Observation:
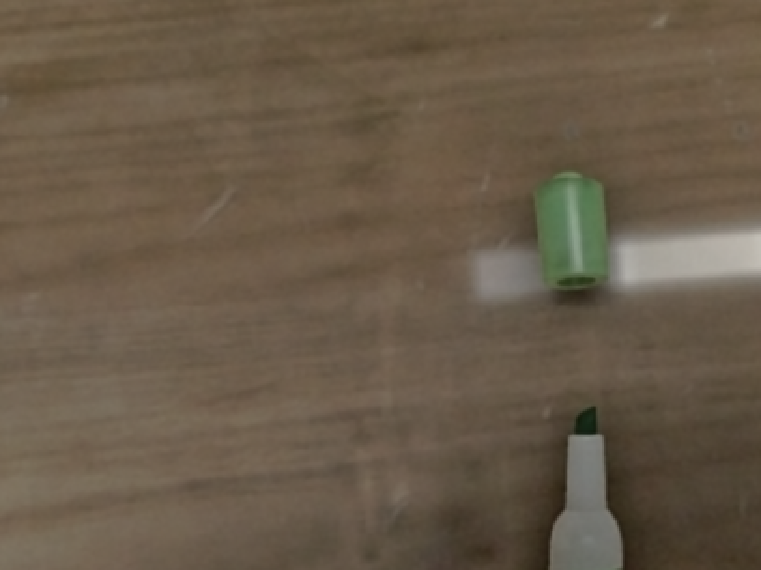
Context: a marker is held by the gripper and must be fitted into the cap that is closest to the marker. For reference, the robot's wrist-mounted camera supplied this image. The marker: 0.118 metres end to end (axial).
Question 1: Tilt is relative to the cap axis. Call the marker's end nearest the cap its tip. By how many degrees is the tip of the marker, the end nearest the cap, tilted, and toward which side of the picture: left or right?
5° to the right
